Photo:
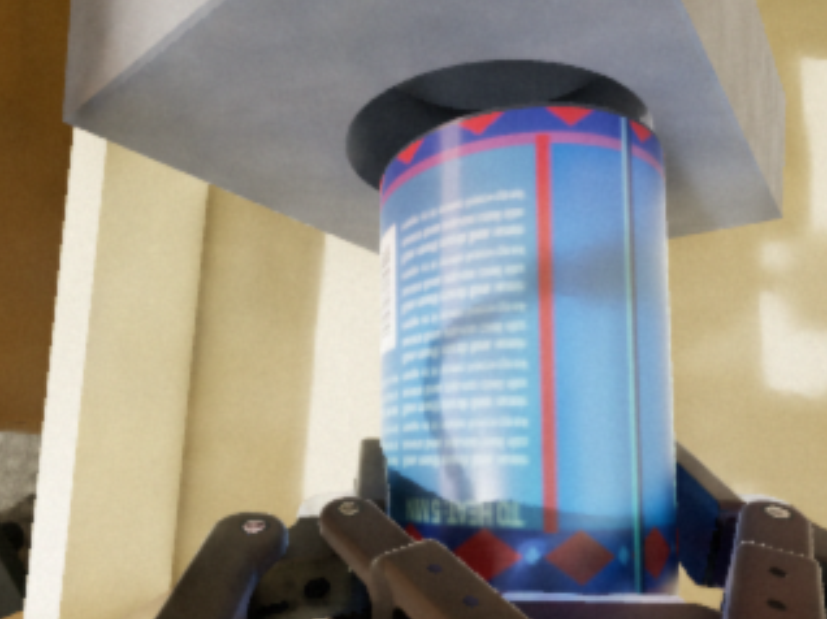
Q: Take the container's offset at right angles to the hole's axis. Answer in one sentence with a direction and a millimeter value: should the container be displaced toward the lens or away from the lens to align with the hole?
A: It should be displaced 9.7 mm toward the lens.
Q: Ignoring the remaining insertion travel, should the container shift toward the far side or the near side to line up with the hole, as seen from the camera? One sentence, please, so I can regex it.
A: It should shift toward the near side.
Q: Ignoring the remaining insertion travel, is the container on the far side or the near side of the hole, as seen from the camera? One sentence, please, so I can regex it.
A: It is on the far side.
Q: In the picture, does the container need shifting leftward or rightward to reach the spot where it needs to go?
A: It needs shifting leftward.
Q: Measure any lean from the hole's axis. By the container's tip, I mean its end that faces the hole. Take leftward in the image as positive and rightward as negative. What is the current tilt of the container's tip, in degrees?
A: 3°
